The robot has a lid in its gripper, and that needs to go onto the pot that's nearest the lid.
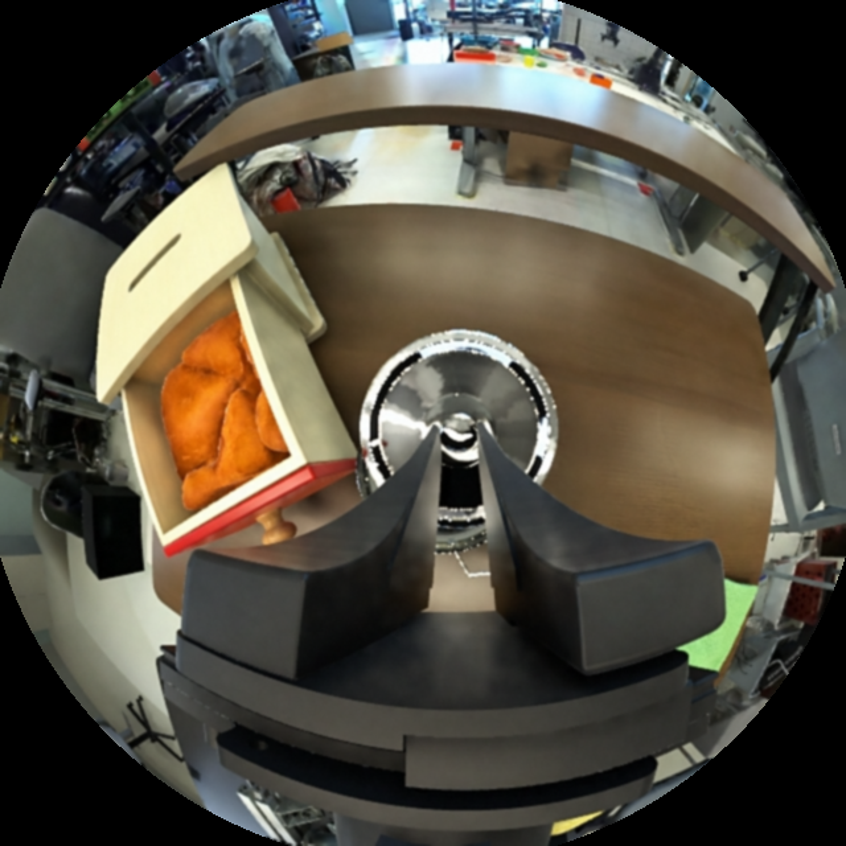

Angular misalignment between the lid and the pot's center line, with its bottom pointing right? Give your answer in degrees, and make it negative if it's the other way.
2

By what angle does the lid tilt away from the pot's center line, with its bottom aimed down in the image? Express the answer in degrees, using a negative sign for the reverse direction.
-13

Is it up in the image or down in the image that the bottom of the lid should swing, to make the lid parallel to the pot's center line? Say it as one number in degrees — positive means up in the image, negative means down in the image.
-13

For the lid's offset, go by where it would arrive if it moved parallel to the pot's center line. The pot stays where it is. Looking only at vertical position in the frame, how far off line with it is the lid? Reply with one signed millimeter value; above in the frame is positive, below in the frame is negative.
+15.9 mm
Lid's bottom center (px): [458, 431]
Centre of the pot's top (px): [442, 466]
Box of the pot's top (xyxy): [356, 380, 530, 554]
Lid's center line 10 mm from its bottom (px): [458, 433]
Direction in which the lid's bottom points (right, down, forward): [0.13, -0.05, 0.99]
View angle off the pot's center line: 3°
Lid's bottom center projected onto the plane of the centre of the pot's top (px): [457, 437]
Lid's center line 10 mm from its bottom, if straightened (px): [459, 428]
